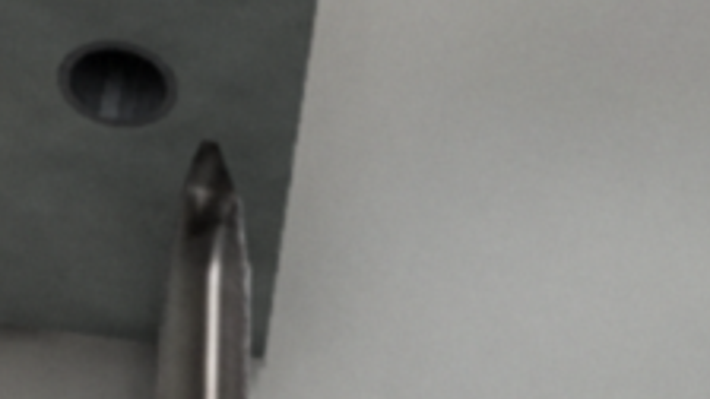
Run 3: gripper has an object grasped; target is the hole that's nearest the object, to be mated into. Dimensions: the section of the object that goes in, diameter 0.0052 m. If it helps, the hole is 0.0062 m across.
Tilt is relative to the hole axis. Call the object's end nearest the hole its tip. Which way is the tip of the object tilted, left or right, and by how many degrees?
Left, 5 degrees

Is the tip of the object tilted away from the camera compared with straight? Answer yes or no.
yes

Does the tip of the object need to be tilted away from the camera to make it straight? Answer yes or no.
no

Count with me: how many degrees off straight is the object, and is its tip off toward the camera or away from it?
5 degrees, away from the camera.

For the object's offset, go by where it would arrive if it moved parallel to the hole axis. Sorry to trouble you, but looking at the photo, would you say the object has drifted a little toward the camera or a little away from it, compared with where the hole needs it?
away

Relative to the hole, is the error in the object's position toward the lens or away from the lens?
Away from the lens

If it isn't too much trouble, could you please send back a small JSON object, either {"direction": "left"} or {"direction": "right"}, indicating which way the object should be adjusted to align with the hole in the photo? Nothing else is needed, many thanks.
{"direction": "left"}

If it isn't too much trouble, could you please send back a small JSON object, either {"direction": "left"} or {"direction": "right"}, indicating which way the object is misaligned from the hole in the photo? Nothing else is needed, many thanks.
{"direction": "right"}

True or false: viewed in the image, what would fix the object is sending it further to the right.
False
